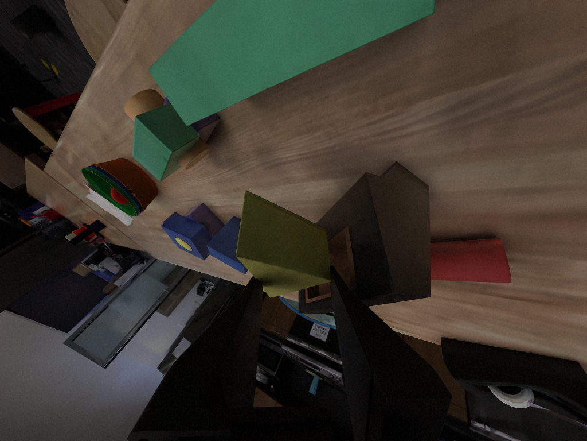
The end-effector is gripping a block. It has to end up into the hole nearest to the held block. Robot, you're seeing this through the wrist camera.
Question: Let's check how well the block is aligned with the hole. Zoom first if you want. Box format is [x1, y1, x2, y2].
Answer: [170, 170, 400, 400]
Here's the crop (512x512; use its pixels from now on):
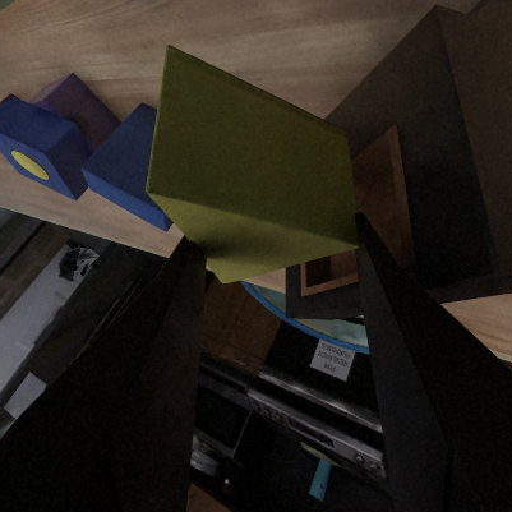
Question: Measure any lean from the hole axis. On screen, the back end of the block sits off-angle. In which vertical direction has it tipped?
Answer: Up
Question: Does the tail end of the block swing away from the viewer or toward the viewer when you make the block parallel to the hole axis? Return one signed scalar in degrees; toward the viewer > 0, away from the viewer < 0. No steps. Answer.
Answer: -20
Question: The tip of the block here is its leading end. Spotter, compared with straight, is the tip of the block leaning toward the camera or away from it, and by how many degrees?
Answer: Away from the camera, 20°
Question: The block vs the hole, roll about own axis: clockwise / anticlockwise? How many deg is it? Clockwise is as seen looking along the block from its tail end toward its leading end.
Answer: 3° anticlockwise
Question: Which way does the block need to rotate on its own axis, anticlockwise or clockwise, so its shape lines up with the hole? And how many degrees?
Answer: 3° clockwise
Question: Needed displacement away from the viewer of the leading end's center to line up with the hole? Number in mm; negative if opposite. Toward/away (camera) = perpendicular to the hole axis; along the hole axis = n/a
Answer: +3.3
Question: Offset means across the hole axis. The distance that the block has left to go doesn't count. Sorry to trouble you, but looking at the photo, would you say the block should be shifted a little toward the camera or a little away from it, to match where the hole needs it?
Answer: away
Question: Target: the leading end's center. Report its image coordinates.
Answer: (282,214)
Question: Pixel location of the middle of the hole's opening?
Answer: (342,222)
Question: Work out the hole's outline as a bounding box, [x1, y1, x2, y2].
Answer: [304, 138, 404, 288]
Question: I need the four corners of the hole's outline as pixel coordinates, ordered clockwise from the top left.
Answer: (304,200), (388,138), (404,257), (306,288)
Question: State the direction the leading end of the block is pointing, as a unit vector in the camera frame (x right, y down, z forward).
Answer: [0.75, 0.33, 0.57]
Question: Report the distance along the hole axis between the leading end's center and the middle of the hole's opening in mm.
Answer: 27.7 mm
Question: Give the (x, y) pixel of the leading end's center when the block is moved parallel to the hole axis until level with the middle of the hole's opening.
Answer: (346,222)
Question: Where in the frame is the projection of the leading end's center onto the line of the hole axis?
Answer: (279,214)
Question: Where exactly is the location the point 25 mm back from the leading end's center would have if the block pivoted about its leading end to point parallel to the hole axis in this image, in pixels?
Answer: (218,206)
